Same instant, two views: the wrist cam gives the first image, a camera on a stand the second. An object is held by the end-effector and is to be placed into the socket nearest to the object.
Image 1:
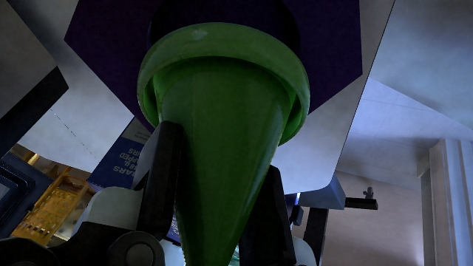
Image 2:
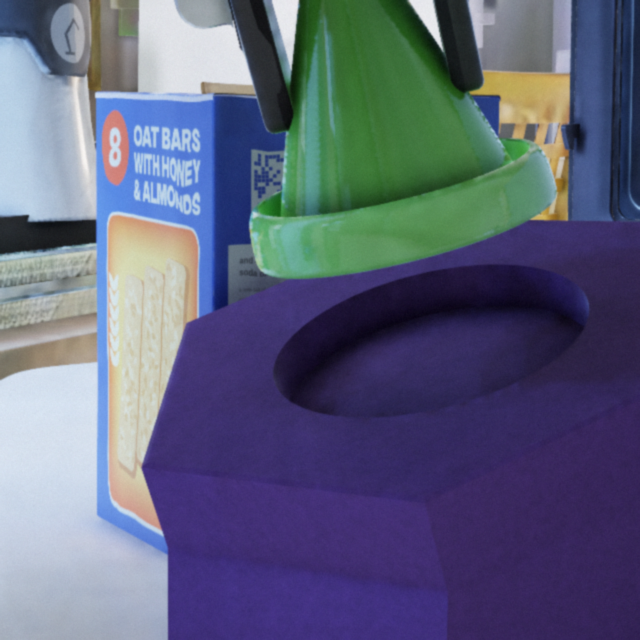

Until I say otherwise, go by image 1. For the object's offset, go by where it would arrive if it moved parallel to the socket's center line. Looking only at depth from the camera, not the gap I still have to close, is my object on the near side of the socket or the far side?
It's on the near side.
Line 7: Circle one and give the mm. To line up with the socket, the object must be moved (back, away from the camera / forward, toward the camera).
Back, away from the camera, 1 mm
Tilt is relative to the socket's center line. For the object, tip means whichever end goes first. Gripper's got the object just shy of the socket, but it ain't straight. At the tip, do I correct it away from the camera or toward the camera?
Away
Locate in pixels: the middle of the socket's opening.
(224, 59)
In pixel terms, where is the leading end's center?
(225, 92)
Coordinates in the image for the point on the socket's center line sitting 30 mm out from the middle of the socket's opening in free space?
(225, 98)
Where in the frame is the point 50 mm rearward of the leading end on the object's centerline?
(213, 205)
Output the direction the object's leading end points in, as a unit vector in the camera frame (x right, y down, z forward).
[0.06, -0.84, 0.55]
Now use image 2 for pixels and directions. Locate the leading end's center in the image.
(407, 231)
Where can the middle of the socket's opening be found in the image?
(429, 336)
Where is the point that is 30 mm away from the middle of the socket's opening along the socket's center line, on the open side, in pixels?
(400, 220)
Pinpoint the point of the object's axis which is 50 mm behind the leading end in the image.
(353, 17)
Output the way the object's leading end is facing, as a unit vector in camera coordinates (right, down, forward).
[0.25, 0.94, 0.22]
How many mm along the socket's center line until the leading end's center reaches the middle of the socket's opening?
27 mm
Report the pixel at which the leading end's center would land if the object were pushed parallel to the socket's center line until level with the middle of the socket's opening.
(433, 336)
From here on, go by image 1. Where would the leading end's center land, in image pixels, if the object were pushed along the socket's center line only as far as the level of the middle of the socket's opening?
(224, 56)
